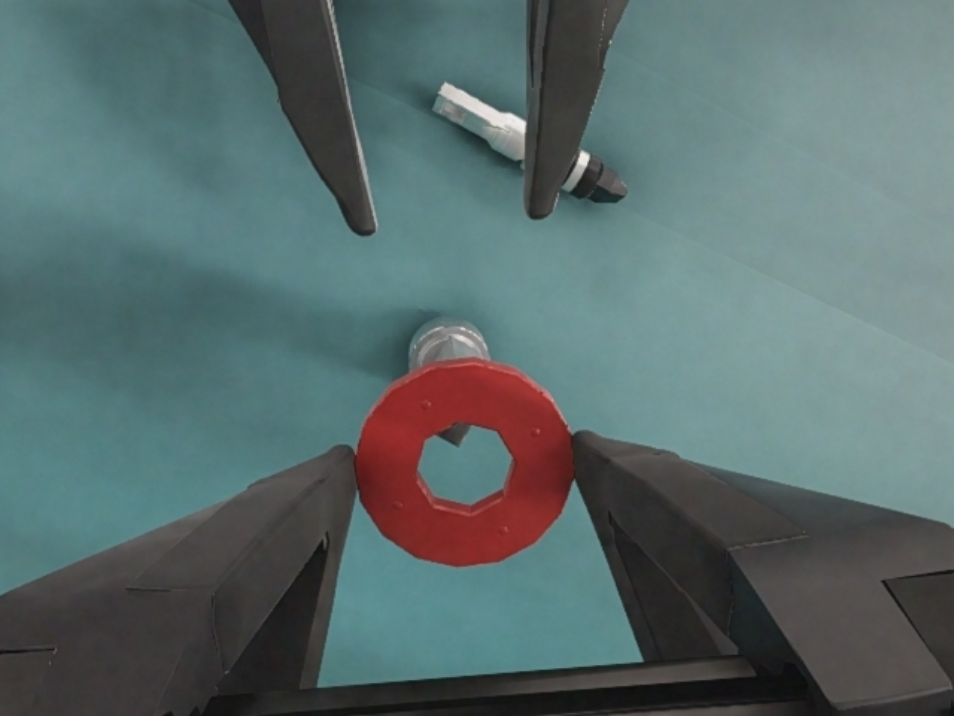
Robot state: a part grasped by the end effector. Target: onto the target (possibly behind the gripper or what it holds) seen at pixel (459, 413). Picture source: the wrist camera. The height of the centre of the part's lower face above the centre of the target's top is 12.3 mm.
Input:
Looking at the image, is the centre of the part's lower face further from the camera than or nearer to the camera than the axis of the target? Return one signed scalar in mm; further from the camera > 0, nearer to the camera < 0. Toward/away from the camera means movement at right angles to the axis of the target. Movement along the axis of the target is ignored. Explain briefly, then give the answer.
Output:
Leading end at (464, 459), target at (459, 413)
Gap along the axis ≈ 12.3 mm
Pushed straight on, it lands at (460, 439)
Its miss has a component of 25.6 px further from the camera
Scale that way ≈ 4.39 px/mm
Offset = 25.6 / 4.39 = 5.8 mm
=> +5.8
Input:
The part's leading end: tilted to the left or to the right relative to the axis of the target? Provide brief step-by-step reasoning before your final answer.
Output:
Leading end at (464, 459)
10 mm back along its center line: (466, 480)
If it were straight, that would be at (468, 478)
The difference has a component of 2.0 px to the left
At about 5.26 px/mm, that's 2.0 / 5.26 = 0.4 mm
Its rear end leans asin(0.4 / 10) = 2° that way, so its leading end points to the right
=> right
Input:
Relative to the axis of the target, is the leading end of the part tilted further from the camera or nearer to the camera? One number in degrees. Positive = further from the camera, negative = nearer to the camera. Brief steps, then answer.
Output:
Leading end at (464, 459)
10 mm back along its center line: (466, 480)
If it were straight, that would be at (468, 478)
The difference has a component of 1.5 px further from the camera
At about 4.89 px/mm, that's 1.5 / 4.89 = 0.3 mm
Its rear end leans asin(0.3 / 10) = 2° that way, so its leading end points nearer to the camera
=> -2
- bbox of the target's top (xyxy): [428, 378, 490, 447]
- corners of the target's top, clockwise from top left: (460, 378), (490, 396), (458, 447), (428, 430)
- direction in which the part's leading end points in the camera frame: [-0.05, -0.28, 0.96]
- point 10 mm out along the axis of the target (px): (462, 428)
